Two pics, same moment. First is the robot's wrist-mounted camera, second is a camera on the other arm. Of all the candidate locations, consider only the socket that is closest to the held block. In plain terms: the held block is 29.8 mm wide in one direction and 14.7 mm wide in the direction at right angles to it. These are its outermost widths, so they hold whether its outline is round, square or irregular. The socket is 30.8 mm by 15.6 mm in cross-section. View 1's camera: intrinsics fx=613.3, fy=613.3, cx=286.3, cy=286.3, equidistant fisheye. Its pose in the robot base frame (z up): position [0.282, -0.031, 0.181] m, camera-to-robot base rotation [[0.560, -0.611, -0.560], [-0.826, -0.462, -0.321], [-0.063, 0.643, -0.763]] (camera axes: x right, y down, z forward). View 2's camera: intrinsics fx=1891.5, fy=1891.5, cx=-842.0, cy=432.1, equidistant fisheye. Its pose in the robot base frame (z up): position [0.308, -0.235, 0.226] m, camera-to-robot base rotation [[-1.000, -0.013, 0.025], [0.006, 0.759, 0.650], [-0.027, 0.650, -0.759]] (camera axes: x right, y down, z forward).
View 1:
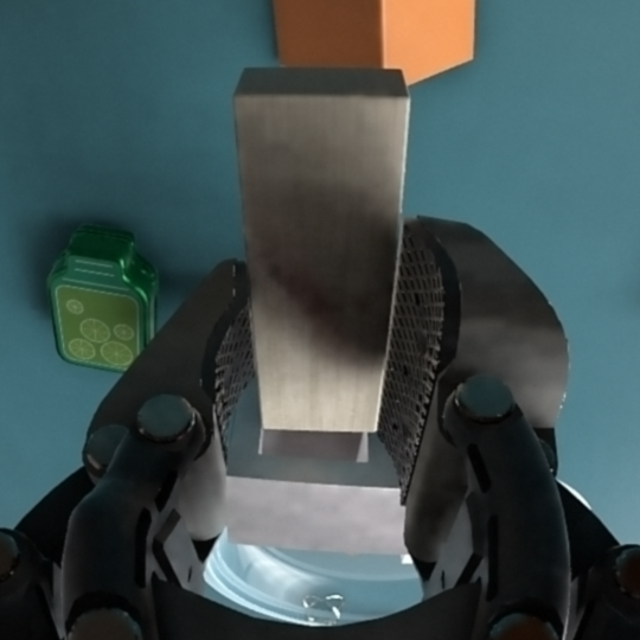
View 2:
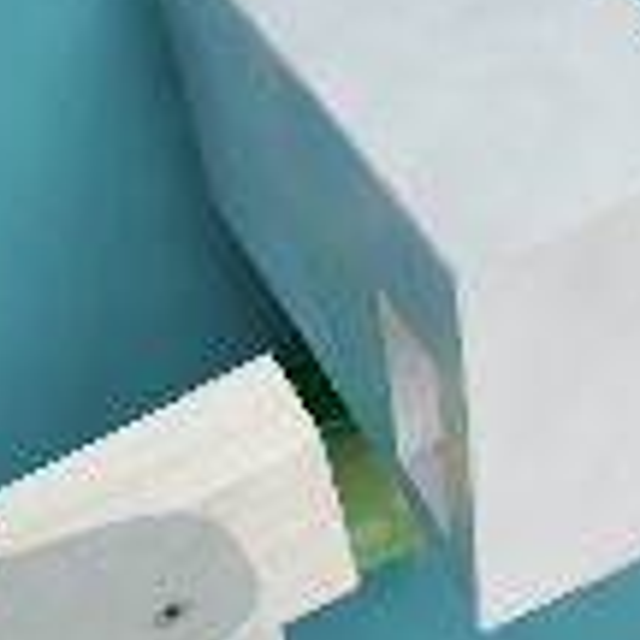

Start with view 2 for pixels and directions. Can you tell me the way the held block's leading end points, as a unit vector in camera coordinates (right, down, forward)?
[0.81, -0.44, -0.40]
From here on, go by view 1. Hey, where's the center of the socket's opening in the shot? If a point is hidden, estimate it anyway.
[314, 436]
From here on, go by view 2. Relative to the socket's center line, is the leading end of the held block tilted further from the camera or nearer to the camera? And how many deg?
nearer, 4°
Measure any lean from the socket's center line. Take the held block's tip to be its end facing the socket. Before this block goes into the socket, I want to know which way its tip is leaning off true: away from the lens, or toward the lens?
Toward the lens
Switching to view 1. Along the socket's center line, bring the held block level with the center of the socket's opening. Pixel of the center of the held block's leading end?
[315, 441]
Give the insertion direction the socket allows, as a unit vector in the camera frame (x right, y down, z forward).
[-0.05, 0.76, 0.65]
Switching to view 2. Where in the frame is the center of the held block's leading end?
[317, 471]
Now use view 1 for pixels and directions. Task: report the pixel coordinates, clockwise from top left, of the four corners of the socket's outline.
[263, 410], [367, 418], [368, 462], [258, 454]
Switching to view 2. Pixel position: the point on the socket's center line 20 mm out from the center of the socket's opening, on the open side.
[273, 480]
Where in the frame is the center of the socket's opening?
[416, 416]
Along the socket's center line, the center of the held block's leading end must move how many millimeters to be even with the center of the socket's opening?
15 mm
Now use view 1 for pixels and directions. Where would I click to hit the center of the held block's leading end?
[319, 409]
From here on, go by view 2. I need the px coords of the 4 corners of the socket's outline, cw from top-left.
[376, 284], [435, 369], [449, 542], [398, 457]
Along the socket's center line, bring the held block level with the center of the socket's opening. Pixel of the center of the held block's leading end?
[421, 424]
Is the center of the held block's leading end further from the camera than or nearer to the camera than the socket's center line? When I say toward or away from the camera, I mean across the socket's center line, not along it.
nearer
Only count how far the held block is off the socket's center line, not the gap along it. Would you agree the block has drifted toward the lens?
Yes
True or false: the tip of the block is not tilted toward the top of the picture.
False
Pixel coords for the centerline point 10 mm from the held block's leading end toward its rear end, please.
[245, 508]
